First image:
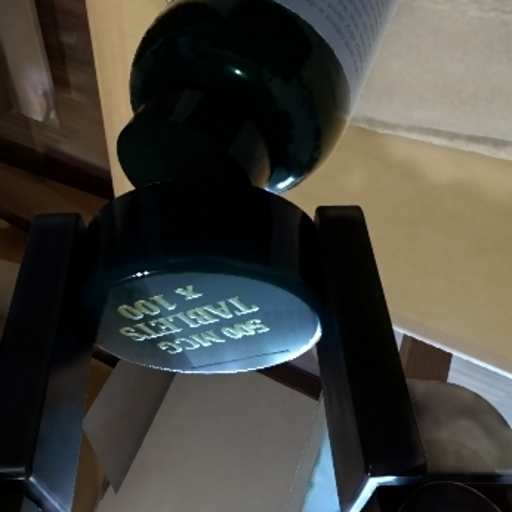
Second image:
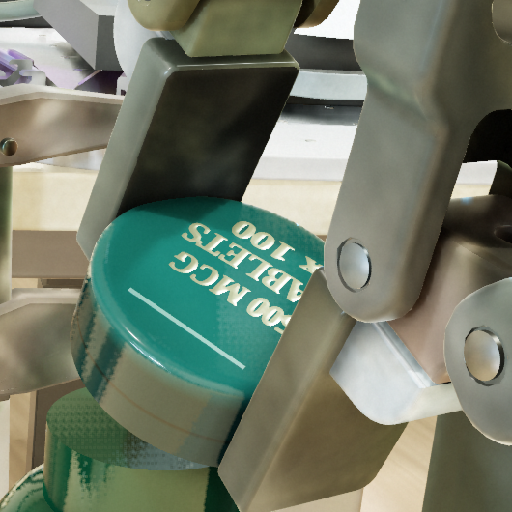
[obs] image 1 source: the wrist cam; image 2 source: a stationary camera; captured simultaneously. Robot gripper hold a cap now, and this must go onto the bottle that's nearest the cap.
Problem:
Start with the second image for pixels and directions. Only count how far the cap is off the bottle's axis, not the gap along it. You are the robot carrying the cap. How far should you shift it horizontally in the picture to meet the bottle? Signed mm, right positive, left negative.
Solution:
-7.7 mm
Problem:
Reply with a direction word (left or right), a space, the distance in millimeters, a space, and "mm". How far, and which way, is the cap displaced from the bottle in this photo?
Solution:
right 7.7 mm
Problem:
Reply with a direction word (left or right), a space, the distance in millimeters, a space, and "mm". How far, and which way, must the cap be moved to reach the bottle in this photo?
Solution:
left 7.7 mm
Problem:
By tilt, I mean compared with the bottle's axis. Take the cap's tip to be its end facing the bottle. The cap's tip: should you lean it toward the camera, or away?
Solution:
toward
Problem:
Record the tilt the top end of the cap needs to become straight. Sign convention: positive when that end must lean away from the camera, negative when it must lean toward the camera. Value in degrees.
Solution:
21.1°
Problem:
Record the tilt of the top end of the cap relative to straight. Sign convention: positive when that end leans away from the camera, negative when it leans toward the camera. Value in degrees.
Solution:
-21.1°
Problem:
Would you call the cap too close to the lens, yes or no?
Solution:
Yes
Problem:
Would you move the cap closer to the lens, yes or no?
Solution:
No
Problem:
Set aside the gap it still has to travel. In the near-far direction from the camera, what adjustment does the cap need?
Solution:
Move it farther from the camera.
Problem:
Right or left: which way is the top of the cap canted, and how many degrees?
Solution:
Right, 10.7 degrees
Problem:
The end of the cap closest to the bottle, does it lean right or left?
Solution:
It leans left.
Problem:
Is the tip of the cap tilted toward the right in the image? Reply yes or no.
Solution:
no
